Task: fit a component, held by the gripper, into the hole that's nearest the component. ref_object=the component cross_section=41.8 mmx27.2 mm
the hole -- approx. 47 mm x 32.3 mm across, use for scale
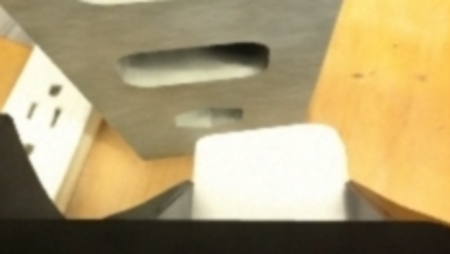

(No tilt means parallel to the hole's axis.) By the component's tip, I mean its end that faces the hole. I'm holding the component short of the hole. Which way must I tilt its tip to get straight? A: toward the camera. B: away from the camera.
A
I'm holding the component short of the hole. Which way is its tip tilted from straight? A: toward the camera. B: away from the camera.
B
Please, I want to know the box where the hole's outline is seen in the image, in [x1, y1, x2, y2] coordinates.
[113, 42, 269, 86]
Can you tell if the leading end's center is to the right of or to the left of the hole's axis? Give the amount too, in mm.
right, 21.1 mm
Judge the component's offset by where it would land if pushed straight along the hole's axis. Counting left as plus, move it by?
21.1 mm
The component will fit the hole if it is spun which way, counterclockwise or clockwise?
clockwise
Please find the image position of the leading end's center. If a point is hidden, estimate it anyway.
(270, 147)
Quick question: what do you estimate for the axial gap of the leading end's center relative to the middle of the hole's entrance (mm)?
25.1 mm
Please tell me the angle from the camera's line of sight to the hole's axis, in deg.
71 degrees
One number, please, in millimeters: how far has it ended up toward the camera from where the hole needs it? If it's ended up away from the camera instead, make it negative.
-3.6 mm
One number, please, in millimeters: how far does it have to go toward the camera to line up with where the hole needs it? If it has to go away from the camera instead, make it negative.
+3.6 mm
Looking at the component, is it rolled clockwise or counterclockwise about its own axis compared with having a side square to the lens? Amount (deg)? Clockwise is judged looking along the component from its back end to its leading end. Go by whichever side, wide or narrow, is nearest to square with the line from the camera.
counterclockwise, 16 degrees
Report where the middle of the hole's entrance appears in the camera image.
(194, 66)
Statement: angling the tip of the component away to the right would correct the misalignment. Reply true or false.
false
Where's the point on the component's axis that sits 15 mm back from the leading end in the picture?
(271, 204)
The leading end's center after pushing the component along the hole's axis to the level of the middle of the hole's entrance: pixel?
(261, 62)
